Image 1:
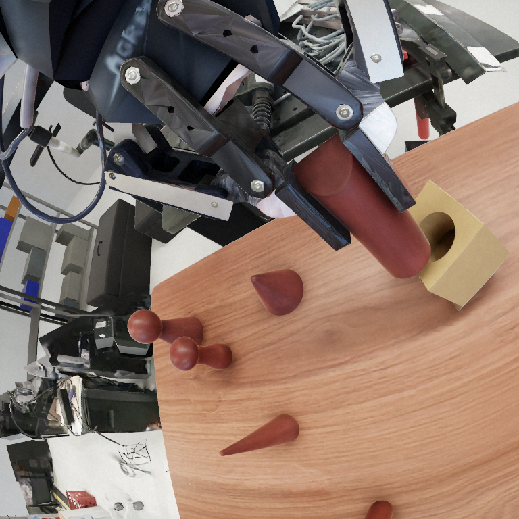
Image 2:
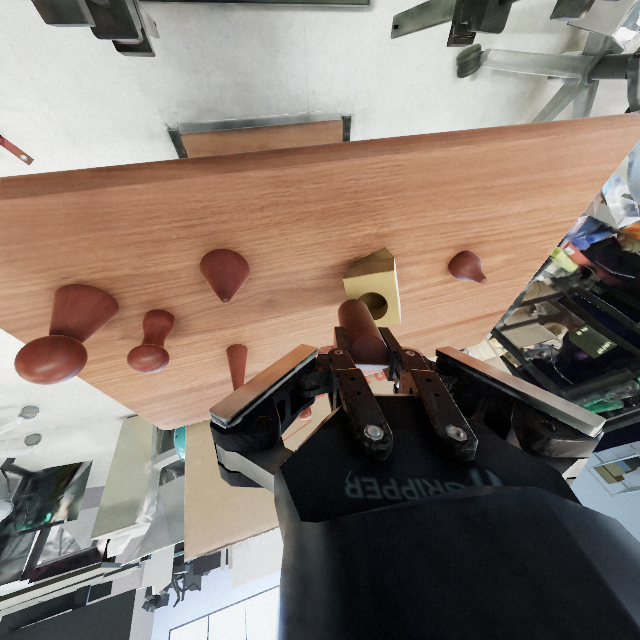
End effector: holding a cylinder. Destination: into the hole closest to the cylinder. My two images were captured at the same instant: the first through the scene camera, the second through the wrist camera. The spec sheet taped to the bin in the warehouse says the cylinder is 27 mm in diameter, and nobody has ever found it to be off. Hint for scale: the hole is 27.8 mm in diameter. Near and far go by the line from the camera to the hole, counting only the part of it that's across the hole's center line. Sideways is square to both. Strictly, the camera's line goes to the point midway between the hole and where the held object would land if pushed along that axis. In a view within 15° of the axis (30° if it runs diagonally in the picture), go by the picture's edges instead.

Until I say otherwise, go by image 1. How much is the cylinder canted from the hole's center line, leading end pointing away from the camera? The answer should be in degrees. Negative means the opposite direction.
+4
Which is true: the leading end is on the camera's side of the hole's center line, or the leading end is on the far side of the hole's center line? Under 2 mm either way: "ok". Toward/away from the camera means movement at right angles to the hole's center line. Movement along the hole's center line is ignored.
Far side
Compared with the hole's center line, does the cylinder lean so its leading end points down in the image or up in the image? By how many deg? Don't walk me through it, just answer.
16 degrees down
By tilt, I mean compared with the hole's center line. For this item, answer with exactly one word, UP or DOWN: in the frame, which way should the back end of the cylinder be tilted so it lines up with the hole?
DOWN
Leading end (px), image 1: (407, 255)
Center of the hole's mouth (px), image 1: (433, 236)
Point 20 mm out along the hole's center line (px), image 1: (410, 221)
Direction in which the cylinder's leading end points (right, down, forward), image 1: [0.75, 0.51, 0.43]
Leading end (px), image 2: (352, 313)
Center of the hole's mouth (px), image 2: (371, 306)
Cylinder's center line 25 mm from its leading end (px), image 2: (357, 326)
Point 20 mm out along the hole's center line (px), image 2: (369, 317)
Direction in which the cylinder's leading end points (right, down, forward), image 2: [0.00, -0.43, 0.90]
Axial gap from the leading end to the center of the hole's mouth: 7.0 mm
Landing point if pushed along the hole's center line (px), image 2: (353, 309)
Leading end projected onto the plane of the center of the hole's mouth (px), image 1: (415, 260)
